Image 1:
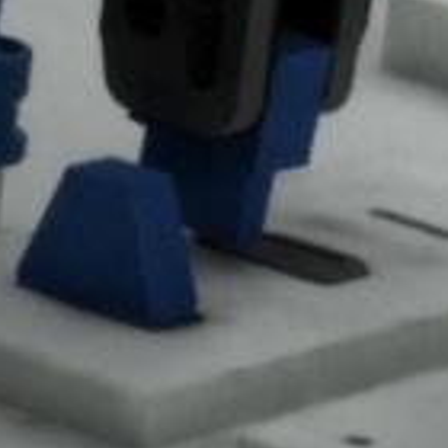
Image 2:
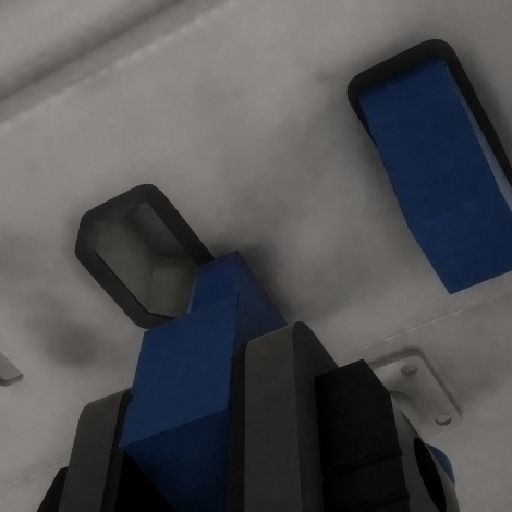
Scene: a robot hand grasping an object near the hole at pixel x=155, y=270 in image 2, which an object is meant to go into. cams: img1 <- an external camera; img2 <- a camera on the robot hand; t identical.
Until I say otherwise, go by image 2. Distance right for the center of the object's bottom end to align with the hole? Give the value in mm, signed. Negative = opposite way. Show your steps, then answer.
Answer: Leading end at [245, 315], hole at [155, 270]
Gap along the axis ≈ 3.1 mm
Pushed straight in, it lands at [245, 297]
Its miss has a component of 92.0 px right
Scale that way ≈ 8.15 px/mm
Offset = 92.0 / 8.15 = 11.3 mm
Final answer: -11.3
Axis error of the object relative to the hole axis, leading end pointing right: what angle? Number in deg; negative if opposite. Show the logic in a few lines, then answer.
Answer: Leading end at [245, 315]
10 mm back along its center line: [240, 372]
If it were straight, that would be at [246, 378]
The difference has a component of 6.1 px left
At about 8.95 px/mm, that's 6.1 / 8.95 = 0.7 mm
Its back end leans asin(0.7 / 10) = 4° that way, so its leading end points right
Final answer: 4
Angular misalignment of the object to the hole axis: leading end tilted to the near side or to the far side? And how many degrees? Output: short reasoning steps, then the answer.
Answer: If it were straight, the object would be seen about 44° from end-on
It's seen about 40° from end-on
Its back end leans 44 - 40 = 4° to the near side, so its leading end points to the far side
Final answer: 4° to the far side
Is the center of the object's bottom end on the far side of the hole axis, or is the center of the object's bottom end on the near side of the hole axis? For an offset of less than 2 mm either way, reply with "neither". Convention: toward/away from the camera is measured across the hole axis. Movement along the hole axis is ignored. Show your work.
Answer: Image 2: leading end at [245, 315], hole at [155, 270]
Image 1: leading end at [200, 221], hole at [288, 255]
Let g be the gap along the axis, d the offset away from image 2's camera, and s the offset to the right in image 2
s ≈ 11.3 mm
In image 2 it looks 4.2 mm out along the axis: 0.66 g + 0.75 d - 0.06 s = 4.2
In image 1 it looks 2.8 mm out along the axis: 0.96 g + 0.26 d - 0.1 s = 2.8
Solving: g = 3.1 mm, d = 3.8 mm
Final answer: Far side
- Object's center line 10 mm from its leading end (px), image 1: [216, 150]
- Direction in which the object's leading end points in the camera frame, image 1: [-0.21, 0.93, 0.29]
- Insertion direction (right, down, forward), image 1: [-0.12, 0.96, 0.25]
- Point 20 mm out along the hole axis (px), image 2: [140, 398]
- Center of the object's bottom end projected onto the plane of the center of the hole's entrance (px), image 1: [197, 244]
